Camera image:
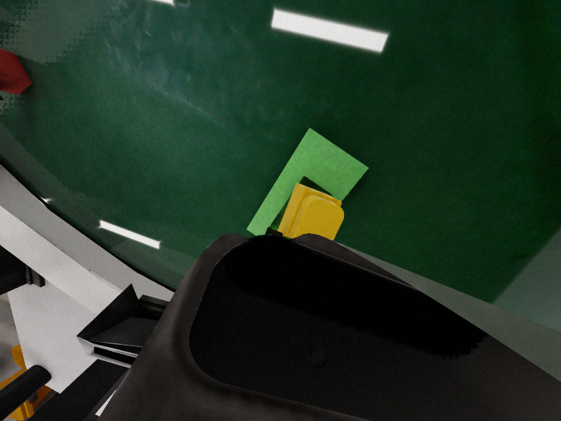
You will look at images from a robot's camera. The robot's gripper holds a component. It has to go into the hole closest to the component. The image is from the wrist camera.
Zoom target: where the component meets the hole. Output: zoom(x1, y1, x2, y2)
zoom(250, 140, 390, 280)
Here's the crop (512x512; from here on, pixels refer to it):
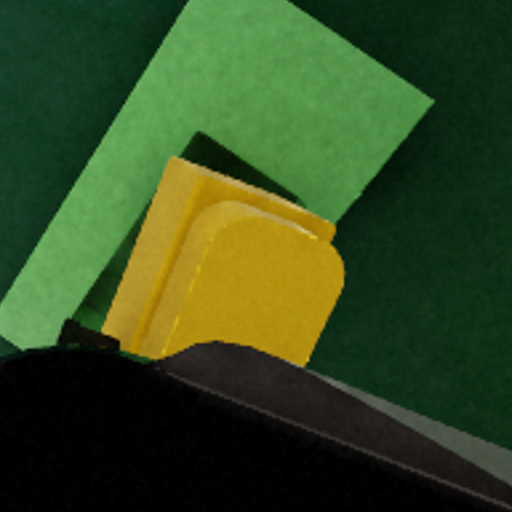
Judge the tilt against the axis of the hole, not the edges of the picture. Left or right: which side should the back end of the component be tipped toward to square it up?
Left
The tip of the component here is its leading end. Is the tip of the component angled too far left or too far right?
Too far left
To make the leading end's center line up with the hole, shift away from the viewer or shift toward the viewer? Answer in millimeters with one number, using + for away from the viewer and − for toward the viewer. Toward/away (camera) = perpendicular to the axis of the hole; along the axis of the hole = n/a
-3
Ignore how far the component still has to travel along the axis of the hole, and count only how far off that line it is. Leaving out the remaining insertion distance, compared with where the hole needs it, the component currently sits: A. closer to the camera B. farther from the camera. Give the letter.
B
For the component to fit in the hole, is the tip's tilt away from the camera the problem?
Yes
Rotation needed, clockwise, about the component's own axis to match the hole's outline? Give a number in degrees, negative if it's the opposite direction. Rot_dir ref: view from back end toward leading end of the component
12
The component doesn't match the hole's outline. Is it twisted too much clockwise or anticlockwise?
anticlockwise
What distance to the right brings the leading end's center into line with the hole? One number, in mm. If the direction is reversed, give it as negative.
-1
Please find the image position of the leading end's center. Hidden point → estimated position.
(179,284)
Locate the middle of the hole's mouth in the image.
(181,266)
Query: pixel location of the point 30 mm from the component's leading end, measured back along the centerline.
(202,325)
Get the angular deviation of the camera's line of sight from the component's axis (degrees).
20 deg
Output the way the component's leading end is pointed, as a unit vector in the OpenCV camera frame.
[-0.06, -0.26, 0.96]
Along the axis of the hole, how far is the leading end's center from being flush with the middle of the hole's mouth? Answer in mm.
Unclear from this far: roughly 0 to 13 mm. A closer look would settle it.
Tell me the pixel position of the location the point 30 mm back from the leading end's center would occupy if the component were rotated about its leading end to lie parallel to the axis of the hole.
(170,326)
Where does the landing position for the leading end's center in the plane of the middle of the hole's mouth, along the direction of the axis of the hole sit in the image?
(181,275)
